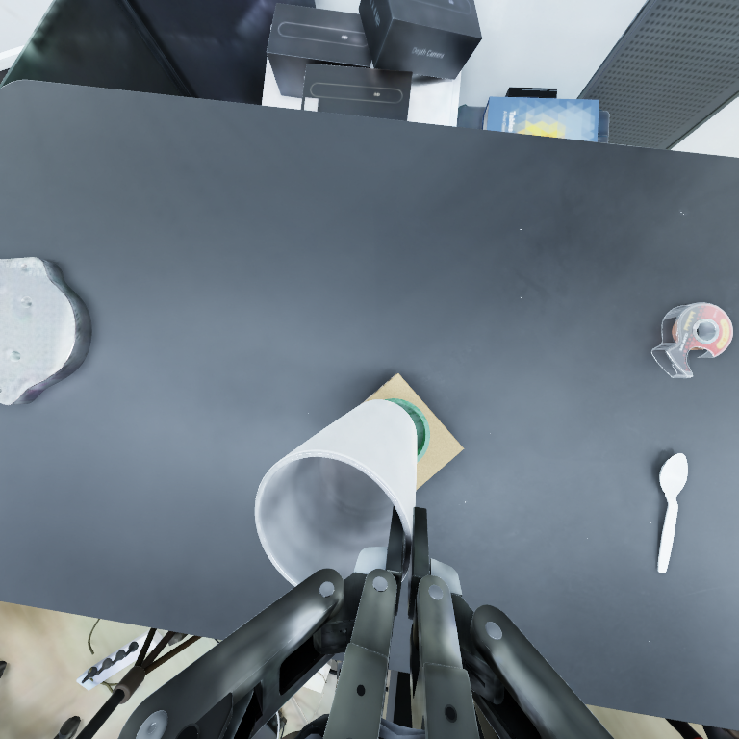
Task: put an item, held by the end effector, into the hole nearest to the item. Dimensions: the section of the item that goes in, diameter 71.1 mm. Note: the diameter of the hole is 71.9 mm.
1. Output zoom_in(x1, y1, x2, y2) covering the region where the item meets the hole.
zoom_in(280, 330, 510, 560)
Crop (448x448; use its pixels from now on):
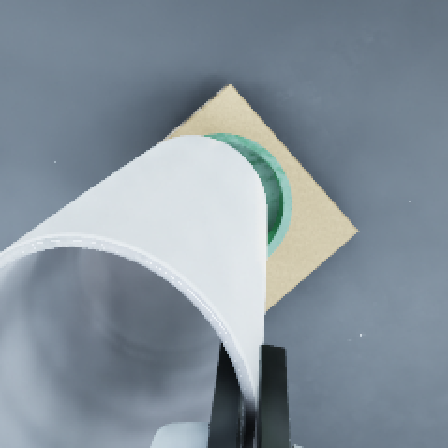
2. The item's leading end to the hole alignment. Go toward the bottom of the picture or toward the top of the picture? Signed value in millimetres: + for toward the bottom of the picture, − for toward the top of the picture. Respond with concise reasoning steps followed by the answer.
Leading end at (196, 202), hole at (221, 203)
Gap along the axis ≈ 44.5 mm
Pushed straight in, it lands at (194, 186)
Its miss has a component of 17.1 px toward the top of the picture
Scale that way ≈ 1.73 px/mm
Offset = 17.1 / 1.73 = 9.9 mm
So: 9.9
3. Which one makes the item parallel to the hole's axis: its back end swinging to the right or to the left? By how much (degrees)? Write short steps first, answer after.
Leading end at (196, 202)
50 mm back along its center line: (170, 249)
If it were straight, that would be at (198, 228)
The difference has a component of 28.2 px to the left
At about 2.5 px/mm, that's 28.2 / 2.5 = 11.3 mm
Its back end leans asin(11.3 / 50) = 13° that way, so its leading end points to the right
So: 13° right
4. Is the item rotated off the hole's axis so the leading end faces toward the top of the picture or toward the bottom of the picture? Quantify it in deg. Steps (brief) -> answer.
Leading end at (196, 202)
50 mm back along its center line: (170, 249)
If it were straight, that would be at (198, 228)
The difference has a component of 22.5 px toward the bottom of the picture
At about 2.53 px/mm, that's 22.5 / 2.53 = 8.9 mm
Its back end leans asin(8.9 / 50) = 10° that way, so its leading end points toward the top of the picture
So: 10° up
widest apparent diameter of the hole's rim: 124 px
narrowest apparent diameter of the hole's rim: 122 px
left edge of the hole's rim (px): (160, 203)
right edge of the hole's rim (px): (283, 203)
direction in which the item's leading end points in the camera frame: [0.25, -0.14, 0.96]
